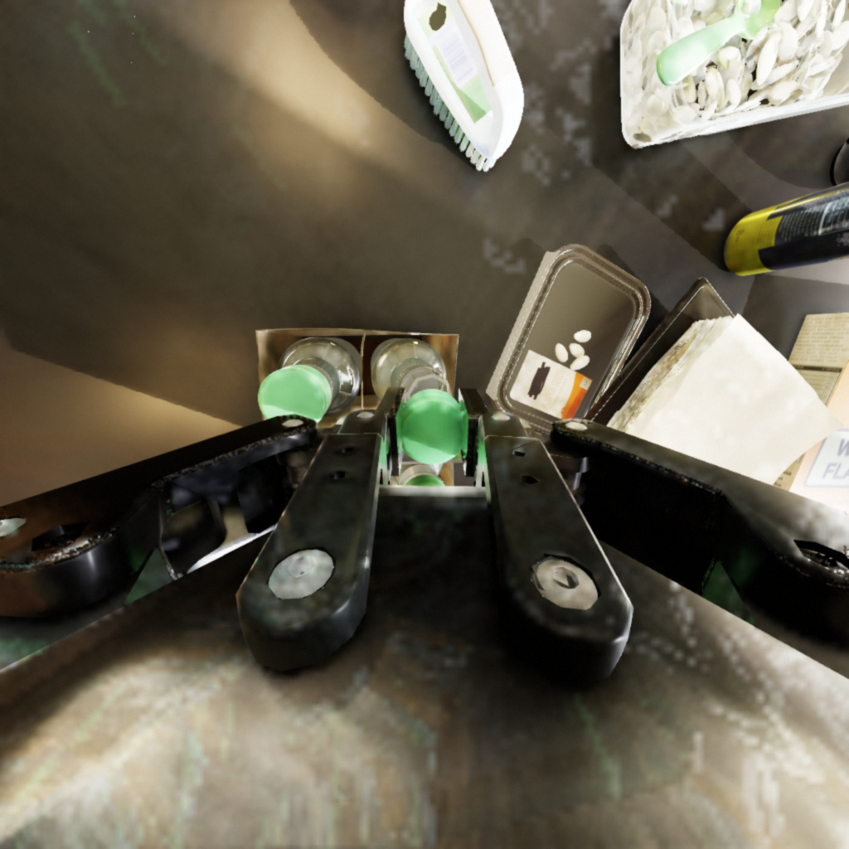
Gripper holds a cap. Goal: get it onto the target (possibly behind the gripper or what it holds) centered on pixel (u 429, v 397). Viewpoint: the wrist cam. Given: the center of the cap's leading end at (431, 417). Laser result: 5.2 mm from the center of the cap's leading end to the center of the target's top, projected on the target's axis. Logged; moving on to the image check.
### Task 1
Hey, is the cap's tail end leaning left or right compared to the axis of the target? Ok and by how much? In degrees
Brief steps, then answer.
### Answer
Leading end at (431, 417)
10 mm back along its center line: (432, 426)
If it were straight, that would be at (436, 424)
The difference has a component of 4.8 px left
At about 2.52 px/mm, that's 4.8 / 2.52 = 1.9 mm
Its tail end leans asin(1.9 / 10) = 11° that way, so its leading end points right
Answer: Left, 11 degrees

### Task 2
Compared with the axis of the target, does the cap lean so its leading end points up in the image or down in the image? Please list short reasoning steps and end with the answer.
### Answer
Leading end at (431, 417)
10 mm back along its center line: (432, 426)
If it were straight, that would be at (436, 424)
The difference has a component of 2.1 px down in the image
At about 2.47 px/mm, that's 2.1 / 2.47 = 0.9 mm
Its tail end leans asin(0.9 / 10) = 5° that way, so its leading end points up in the image
Answer: Up

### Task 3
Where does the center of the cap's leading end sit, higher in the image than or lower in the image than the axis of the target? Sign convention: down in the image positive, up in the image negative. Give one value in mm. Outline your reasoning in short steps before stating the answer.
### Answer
Leading end at (431, 417), target at (429, 397)
Gap along the axis ≈ 5.2 mm
Pushed straight on, it lands at (429, 414)
Its miss has a component of 17.2 px down in the image
Scale that way ≈ 2.25 px/mm
Offset = 17.2 / 2.25 = 7.6 mm
Answer: 7.6

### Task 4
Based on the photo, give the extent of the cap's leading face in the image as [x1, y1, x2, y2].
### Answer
[401, 388, 461, 445]

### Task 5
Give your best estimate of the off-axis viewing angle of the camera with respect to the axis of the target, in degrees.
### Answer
16 degrees

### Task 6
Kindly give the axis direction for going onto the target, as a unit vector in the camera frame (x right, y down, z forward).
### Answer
[-0.18, -0.28, 0.94]

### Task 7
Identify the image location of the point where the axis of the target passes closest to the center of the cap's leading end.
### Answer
(432, 399)
